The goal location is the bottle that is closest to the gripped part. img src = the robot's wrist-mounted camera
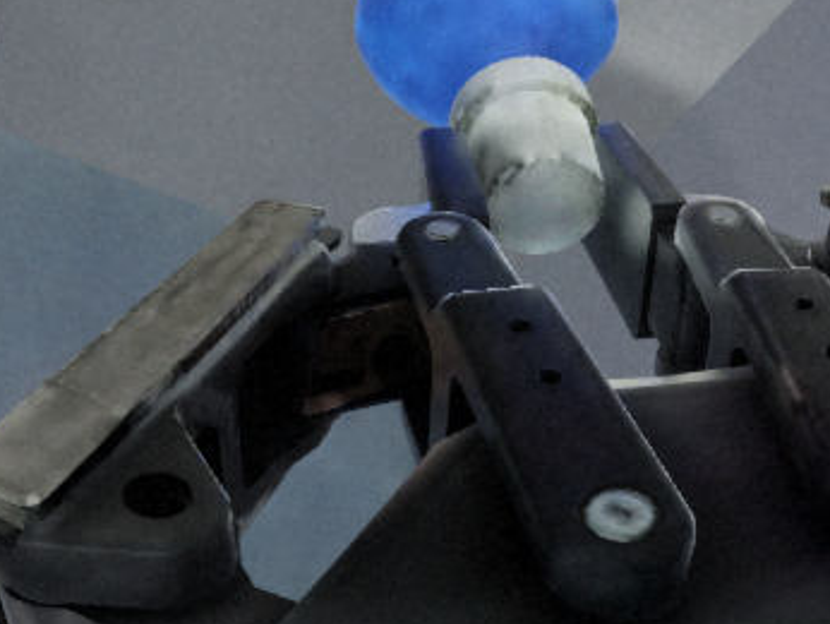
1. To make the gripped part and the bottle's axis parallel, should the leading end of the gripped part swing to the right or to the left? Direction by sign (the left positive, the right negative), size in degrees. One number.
-10
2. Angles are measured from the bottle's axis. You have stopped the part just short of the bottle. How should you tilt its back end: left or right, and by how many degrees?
Left, 10°
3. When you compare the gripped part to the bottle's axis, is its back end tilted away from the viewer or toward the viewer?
Toward
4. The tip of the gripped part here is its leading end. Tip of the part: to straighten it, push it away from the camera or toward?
Toward
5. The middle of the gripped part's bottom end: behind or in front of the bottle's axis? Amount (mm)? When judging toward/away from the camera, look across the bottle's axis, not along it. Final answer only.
In front, 4.1 mm
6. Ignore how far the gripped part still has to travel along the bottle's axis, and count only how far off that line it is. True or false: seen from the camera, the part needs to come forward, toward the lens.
False
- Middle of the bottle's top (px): (490, 100)
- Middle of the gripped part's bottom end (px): (520, 118)
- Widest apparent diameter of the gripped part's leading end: 144 px
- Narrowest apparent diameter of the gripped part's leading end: 119 px
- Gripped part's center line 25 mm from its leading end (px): (545, 209)
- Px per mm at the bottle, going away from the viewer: 3.7
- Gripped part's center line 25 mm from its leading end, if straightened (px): (513, 237)
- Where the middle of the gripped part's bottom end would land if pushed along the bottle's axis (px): (521, 87)
